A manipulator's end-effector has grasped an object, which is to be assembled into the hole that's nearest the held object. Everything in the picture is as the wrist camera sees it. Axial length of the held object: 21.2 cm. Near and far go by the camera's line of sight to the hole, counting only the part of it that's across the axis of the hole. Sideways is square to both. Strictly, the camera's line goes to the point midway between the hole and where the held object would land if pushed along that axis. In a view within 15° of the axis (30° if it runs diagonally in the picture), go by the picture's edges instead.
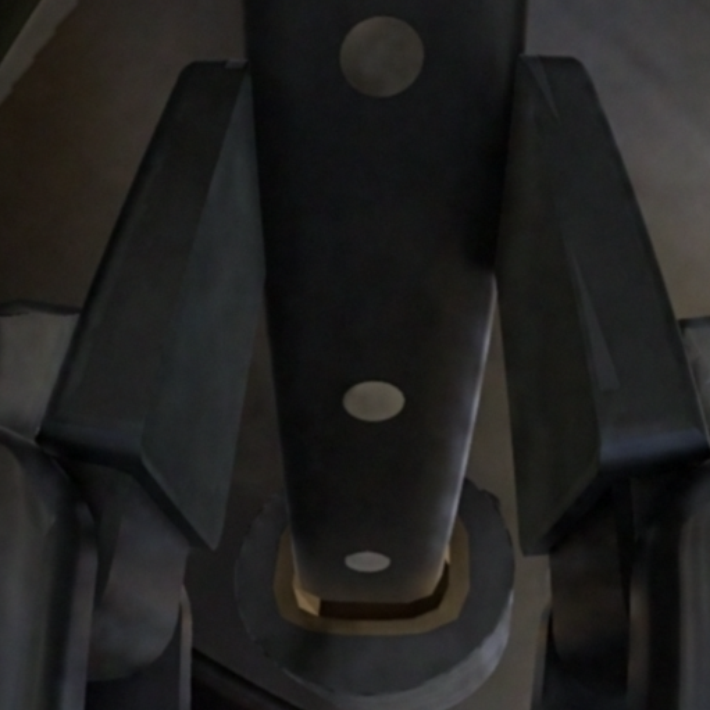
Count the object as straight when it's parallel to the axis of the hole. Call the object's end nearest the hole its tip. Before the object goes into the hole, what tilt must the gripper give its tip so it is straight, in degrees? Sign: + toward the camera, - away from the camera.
-3°
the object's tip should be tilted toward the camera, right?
no
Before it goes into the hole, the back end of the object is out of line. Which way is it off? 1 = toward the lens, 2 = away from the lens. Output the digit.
2
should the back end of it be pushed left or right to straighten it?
left
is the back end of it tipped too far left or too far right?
right
